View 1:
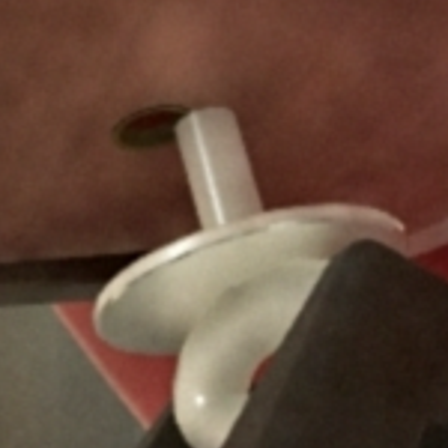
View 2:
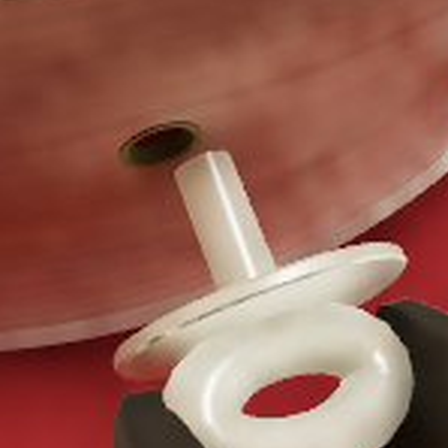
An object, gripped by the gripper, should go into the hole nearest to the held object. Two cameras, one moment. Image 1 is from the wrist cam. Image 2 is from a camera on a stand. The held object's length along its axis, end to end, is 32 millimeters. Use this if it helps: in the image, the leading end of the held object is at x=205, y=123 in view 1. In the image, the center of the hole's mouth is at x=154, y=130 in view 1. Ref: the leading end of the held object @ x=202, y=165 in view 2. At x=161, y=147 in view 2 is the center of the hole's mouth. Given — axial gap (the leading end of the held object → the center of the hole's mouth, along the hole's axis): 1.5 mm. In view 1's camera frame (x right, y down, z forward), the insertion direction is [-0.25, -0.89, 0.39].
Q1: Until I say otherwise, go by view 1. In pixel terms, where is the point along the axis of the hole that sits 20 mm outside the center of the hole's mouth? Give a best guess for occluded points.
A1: x=207, y=335
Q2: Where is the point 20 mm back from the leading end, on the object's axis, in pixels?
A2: x=265, y=330
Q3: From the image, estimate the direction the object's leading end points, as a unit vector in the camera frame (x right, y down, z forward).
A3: [-0.25, -0.88, 0.40]
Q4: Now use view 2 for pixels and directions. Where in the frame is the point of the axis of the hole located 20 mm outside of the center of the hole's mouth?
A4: x=234, y=351
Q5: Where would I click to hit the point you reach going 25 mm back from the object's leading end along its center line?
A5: x=300, y=411
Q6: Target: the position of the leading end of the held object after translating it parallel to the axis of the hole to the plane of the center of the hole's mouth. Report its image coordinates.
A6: x=197, y=152
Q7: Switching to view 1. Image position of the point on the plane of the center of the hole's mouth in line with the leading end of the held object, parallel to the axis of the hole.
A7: x=201, y=109
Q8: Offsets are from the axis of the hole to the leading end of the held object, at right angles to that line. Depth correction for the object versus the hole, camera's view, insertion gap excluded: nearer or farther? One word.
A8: farther
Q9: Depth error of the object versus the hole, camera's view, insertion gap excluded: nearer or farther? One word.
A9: nearer
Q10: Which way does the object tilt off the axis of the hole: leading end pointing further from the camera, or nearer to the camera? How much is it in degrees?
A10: Further, 1°
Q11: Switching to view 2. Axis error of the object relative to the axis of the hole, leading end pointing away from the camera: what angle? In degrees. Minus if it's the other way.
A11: 0
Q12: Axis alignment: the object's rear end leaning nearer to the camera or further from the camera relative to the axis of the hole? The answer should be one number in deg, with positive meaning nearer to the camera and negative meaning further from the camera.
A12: 0
